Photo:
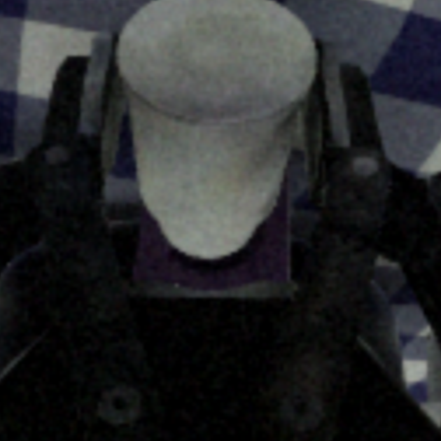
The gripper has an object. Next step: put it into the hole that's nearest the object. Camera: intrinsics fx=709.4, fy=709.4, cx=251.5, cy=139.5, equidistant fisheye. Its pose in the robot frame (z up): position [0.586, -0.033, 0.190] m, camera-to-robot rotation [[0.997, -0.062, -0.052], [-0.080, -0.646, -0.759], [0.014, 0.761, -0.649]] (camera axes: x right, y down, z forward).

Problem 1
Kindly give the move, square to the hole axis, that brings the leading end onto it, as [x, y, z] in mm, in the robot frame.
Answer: [-2.9, 0.0, -21.5]

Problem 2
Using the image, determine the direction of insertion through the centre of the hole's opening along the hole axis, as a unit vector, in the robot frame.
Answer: [0.00, -1.00, 0.00]

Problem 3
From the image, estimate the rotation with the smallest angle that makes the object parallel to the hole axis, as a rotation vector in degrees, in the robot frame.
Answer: [0, 0, 9]

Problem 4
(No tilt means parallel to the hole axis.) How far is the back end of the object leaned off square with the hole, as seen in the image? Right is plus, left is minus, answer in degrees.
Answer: 9°

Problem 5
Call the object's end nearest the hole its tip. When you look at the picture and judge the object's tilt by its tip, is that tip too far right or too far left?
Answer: The tip is too far left.

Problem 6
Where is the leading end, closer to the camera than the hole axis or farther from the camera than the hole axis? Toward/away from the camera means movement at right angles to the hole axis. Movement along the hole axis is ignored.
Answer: closer

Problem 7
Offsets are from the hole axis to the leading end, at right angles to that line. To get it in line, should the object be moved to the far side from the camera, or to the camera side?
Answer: To the far side from the camera, 22 mm.

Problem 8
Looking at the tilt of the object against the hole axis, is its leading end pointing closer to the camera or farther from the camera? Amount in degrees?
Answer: 2 degrees farther

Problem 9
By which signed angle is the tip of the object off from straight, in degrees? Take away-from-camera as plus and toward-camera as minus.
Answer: +2°

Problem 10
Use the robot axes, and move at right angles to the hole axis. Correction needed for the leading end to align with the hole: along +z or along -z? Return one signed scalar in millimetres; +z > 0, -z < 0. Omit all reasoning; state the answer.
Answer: -22
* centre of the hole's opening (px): (213, 227)
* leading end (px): (207, 220)
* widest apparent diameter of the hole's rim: 104 px
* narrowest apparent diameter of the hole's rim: 85 px
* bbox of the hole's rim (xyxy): [162, 186, 265, 272]
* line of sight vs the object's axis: 34 degrees
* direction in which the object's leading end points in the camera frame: [-0.08, 0.65, 0.76]
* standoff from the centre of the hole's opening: 37 mm
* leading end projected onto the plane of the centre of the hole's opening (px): (221, 279)
